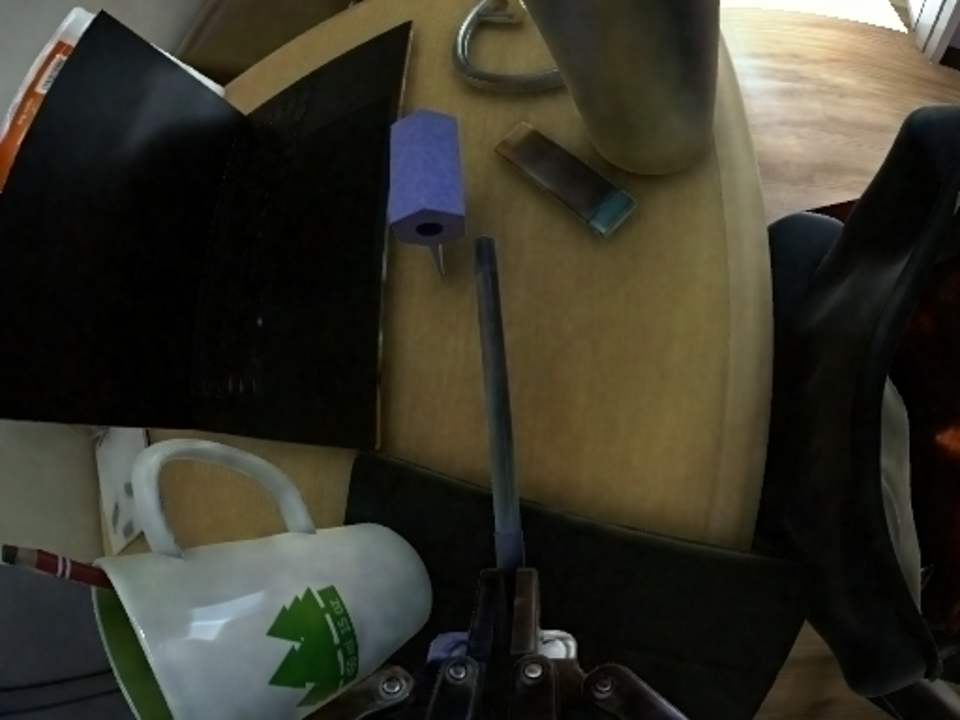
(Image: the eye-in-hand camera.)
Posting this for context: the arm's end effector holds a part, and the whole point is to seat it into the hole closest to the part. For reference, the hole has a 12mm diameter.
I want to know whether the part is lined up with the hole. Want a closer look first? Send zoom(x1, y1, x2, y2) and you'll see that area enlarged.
zoom(390, 120, 630, 360)
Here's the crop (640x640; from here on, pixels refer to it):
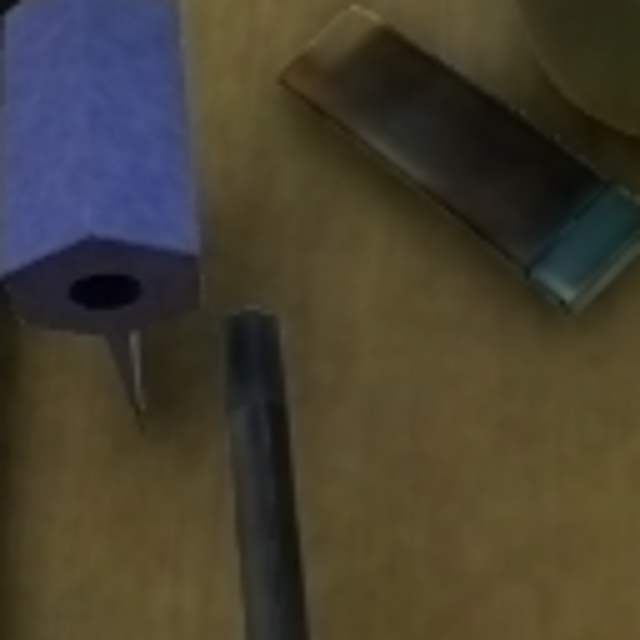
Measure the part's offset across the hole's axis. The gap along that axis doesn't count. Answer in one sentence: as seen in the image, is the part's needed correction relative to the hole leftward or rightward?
Its needed correction is leftward.
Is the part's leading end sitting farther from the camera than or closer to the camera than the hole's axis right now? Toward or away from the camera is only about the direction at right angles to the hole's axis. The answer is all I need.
Closer
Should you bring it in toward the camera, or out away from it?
Out away from it
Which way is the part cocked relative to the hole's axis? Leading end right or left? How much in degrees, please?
0°
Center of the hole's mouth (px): [105, 291]
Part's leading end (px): [248, 319]
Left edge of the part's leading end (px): [217, 321]
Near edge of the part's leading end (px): [249, 305]
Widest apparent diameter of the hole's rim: 76 px
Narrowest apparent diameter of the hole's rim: 36 px
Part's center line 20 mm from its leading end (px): [260, 443]
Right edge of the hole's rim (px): [143, 288]
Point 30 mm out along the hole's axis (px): [114, 468]
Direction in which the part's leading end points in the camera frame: [-0.08, -0.98, 0.18]
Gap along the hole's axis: 10.7 mm
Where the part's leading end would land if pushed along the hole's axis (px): [242, 257]
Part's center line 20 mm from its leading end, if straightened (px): [261, 444]
